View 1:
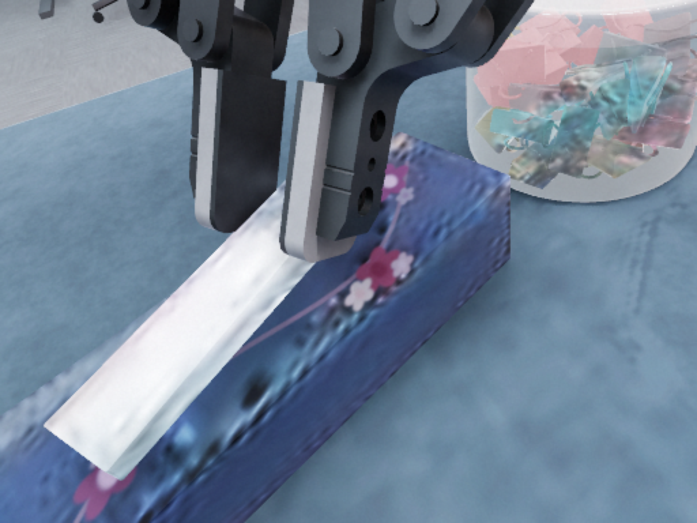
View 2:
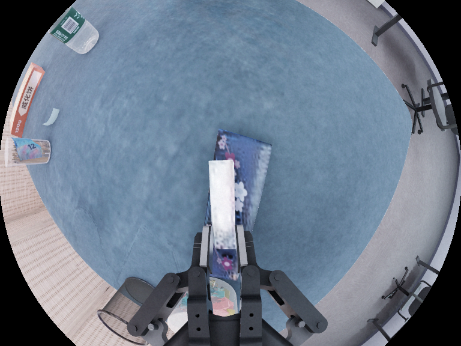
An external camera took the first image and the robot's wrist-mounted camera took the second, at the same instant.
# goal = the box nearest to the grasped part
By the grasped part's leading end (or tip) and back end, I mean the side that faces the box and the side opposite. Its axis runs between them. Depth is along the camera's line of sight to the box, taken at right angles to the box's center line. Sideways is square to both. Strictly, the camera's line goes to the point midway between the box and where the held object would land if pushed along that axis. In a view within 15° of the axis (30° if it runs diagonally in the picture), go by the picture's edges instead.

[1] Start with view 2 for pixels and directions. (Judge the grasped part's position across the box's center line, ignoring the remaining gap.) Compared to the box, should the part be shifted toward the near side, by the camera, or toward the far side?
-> Toward the far side, 16 mm.
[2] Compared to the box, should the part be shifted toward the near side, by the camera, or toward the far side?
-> Toward the far side, 16 mm.
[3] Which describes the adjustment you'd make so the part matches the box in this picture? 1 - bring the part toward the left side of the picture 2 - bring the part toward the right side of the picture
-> 2
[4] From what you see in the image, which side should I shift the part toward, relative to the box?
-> The right
